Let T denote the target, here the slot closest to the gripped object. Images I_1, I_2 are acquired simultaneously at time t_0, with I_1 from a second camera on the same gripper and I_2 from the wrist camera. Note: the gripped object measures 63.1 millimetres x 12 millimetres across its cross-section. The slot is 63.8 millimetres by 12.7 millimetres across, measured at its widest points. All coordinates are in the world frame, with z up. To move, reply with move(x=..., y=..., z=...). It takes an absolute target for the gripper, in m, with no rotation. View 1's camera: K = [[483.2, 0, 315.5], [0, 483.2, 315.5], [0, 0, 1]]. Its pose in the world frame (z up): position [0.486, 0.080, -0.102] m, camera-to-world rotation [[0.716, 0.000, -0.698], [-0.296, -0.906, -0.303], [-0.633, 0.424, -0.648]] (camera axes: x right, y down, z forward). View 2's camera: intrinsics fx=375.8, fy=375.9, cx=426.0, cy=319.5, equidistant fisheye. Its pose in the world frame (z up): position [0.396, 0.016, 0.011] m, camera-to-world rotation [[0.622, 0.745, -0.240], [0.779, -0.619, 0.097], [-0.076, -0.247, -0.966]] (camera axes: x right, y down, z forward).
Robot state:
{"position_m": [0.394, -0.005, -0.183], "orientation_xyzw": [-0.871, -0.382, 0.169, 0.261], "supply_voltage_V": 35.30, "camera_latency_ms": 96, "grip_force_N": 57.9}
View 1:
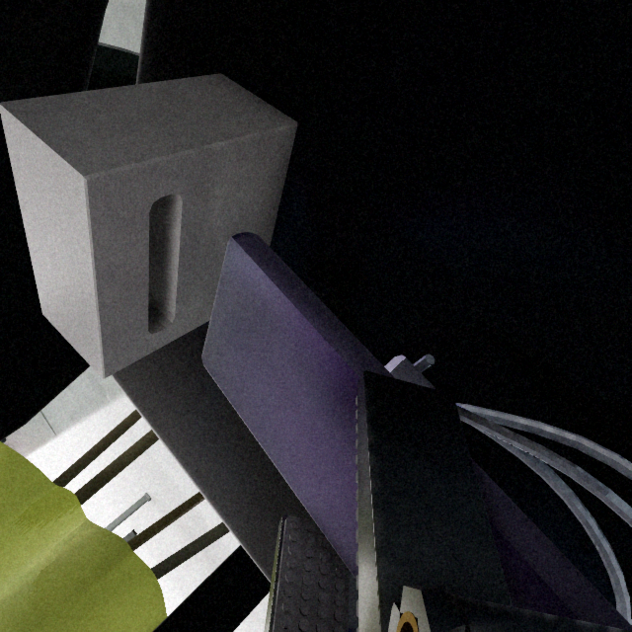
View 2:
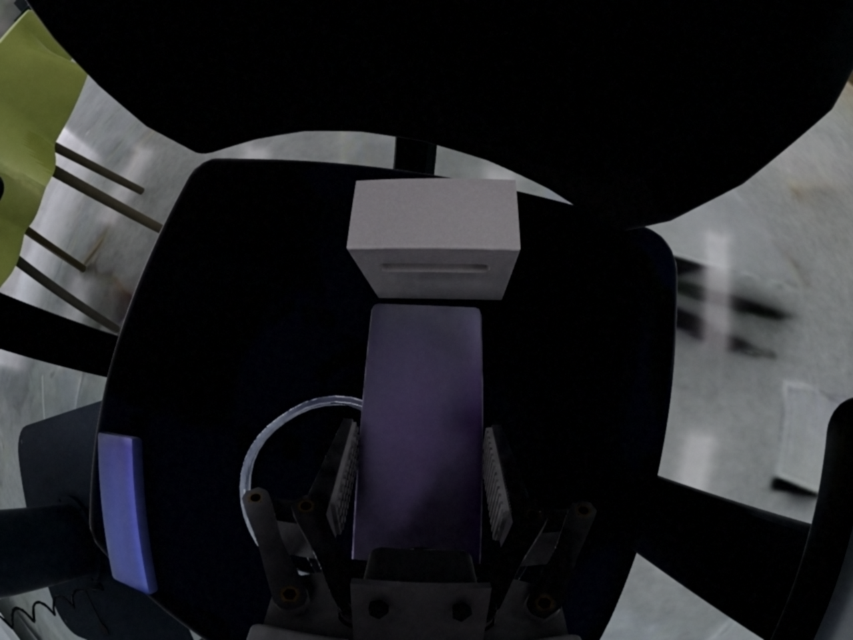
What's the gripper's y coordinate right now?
-0.005 m

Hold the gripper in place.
move(x=0.394, y=-0.005, z=-0.183)
